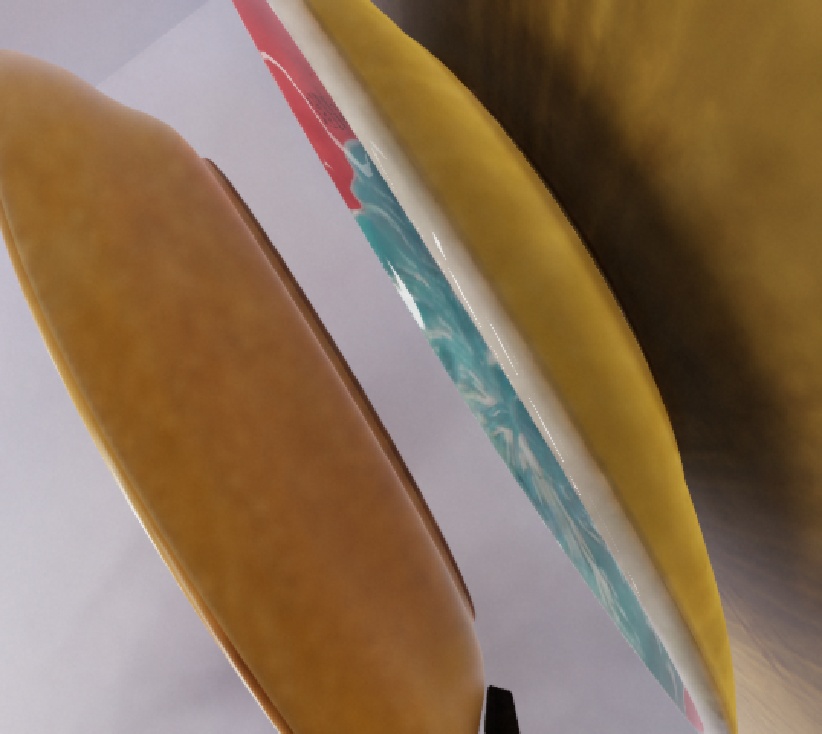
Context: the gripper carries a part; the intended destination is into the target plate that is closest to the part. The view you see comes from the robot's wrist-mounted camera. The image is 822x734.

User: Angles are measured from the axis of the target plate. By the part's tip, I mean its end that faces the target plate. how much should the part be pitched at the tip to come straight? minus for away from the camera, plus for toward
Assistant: +13.0°
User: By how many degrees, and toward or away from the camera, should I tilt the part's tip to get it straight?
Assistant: 13.0 degrees, toward the camera.
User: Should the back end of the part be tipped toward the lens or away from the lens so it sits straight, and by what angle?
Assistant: Away from the lens, 13.0°
